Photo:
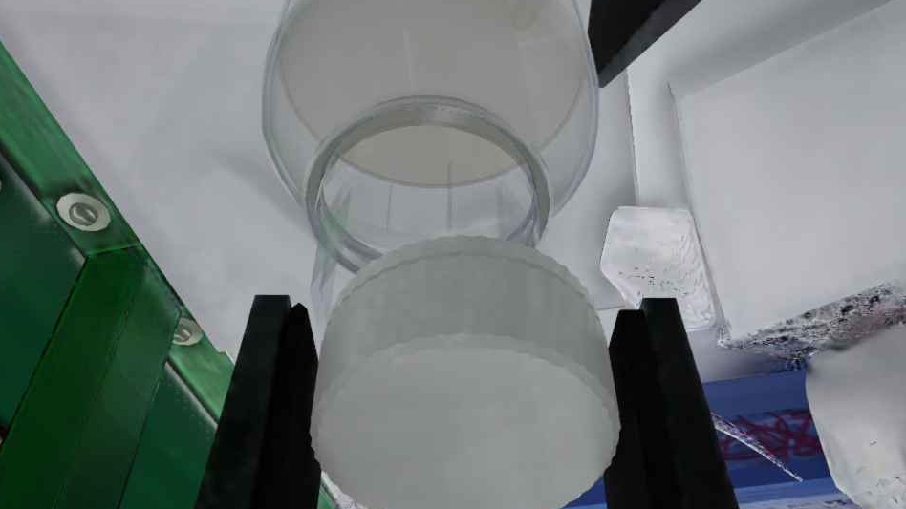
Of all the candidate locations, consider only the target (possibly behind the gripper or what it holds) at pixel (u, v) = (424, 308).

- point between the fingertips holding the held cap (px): (464, 355)
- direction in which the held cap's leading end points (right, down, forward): [-0.01, -0.64, 0.77]
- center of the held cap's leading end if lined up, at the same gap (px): (423, 340)
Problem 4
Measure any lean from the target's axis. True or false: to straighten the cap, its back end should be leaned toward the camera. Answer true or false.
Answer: false
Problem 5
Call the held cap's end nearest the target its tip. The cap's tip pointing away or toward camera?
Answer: away
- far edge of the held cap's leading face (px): (460, 428)
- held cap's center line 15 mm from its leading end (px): (465, 426)
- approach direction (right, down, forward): [-0.01, -0.71, 0.71]
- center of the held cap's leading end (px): (464, 341)
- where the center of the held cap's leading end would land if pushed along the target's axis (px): (463, 309)
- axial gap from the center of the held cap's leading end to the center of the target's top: 6.0 mm
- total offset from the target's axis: 5.7 mm
